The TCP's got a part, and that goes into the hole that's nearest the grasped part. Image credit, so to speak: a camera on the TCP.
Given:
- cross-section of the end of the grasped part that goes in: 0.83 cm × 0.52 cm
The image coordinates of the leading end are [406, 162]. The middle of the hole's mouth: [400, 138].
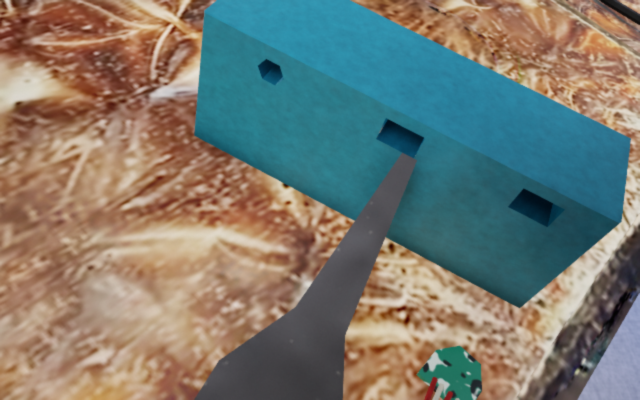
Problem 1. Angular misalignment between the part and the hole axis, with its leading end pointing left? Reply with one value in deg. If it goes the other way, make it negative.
-1

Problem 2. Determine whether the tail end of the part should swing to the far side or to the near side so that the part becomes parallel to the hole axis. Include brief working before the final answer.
If it were straight, the part would be seen about 44° from end-on
It's seen about 49° from end-on
Its tail end leans 49 - 44 = 5° to the far side, so its leading end points to the near side
=> Near side

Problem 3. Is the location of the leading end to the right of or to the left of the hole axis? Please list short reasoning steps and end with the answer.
Leading end at [406, 162], hole at [400, 138]
Gap along the axis ≈ 7.0 mm
Pushed straight in, it lands at [415, 145]
Its miss has a component of 16.6 px right
Scale that way ≈ 3.98 px/mm
Offset = 16.6 / 3.98 = 4.2 mm
=> Right

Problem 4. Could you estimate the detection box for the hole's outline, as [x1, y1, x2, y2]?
[376, 118, 425, 158]
